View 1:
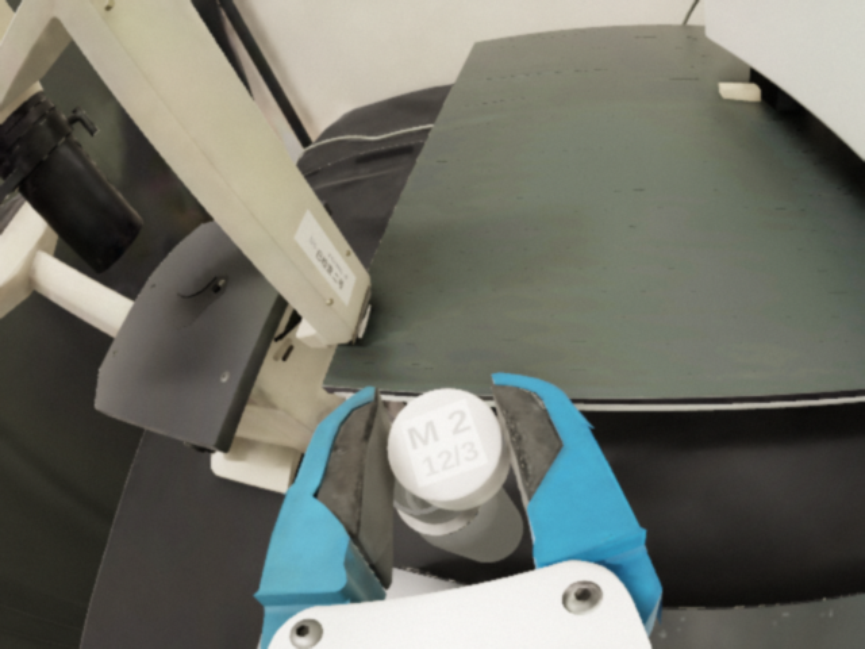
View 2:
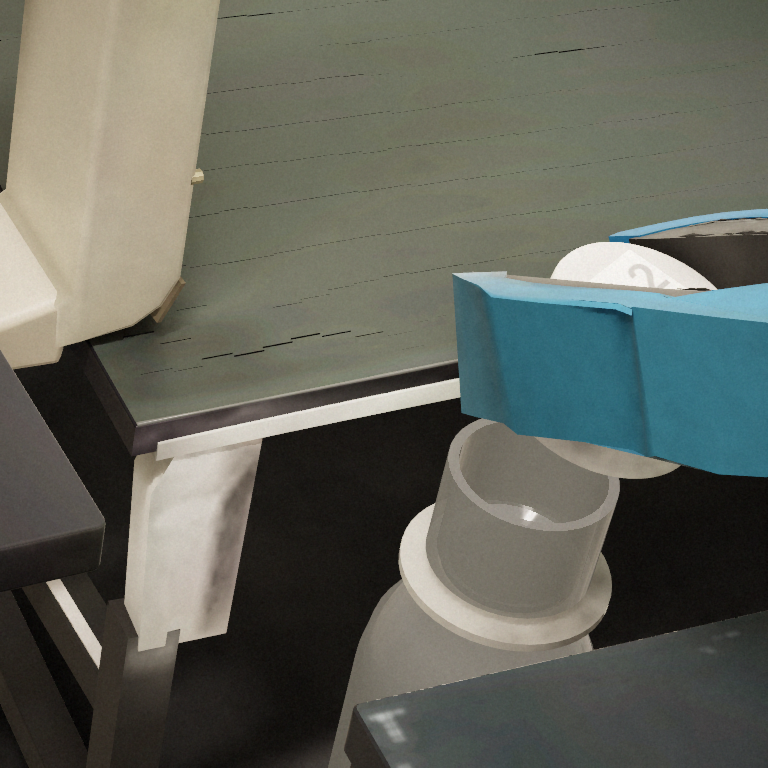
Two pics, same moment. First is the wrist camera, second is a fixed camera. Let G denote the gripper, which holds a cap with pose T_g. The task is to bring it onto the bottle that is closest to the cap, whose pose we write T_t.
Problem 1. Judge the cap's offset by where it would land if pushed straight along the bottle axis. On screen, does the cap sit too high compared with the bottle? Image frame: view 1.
Yes
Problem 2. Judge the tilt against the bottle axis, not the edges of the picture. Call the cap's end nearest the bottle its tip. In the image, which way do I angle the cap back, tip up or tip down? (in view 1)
Tip down
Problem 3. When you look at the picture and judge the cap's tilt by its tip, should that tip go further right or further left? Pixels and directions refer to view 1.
The tip should go further right.
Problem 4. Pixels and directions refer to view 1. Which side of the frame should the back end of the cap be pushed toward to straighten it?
Left
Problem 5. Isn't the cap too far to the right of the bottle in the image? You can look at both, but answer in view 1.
Yes
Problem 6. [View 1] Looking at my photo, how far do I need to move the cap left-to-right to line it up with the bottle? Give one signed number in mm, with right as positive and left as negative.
-19 mm
